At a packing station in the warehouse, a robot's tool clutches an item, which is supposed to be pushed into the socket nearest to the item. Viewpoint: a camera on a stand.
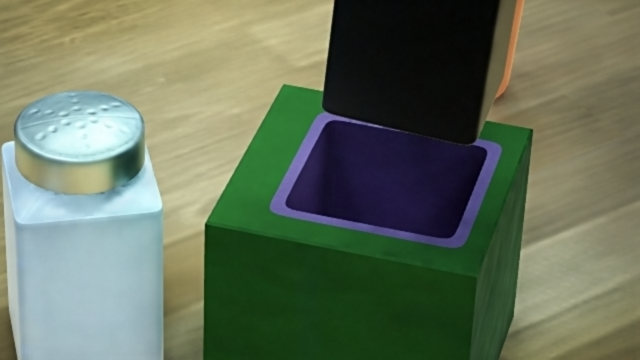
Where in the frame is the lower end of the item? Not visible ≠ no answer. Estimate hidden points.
[413, 95]
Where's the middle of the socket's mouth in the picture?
[388, 177]
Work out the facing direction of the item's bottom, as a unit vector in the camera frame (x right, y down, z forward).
[-0.10, 0.83, 0.55]
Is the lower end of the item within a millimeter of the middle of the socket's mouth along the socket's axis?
no
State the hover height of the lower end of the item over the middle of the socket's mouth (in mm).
27.7
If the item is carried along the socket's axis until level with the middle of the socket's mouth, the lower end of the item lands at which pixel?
[406, 195]
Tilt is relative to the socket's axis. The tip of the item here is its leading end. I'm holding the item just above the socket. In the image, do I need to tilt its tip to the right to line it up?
Yes
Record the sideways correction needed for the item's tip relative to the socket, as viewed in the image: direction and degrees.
Right, 4°
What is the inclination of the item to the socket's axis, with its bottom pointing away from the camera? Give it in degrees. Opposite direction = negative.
-1
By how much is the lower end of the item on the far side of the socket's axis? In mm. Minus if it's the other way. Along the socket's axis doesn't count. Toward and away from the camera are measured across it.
-7.1
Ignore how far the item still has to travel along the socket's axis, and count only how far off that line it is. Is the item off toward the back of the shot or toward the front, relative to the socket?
Toward the front
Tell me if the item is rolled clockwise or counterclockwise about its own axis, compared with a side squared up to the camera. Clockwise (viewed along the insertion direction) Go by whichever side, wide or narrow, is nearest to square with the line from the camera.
clockwise
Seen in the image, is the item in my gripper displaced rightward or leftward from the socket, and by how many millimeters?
Rightward, 4.6 mm
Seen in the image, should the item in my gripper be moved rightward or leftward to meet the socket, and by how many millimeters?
Leftward, 4.6 mm
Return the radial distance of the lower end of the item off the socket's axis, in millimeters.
8.5
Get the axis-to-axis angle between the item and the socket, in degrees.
4
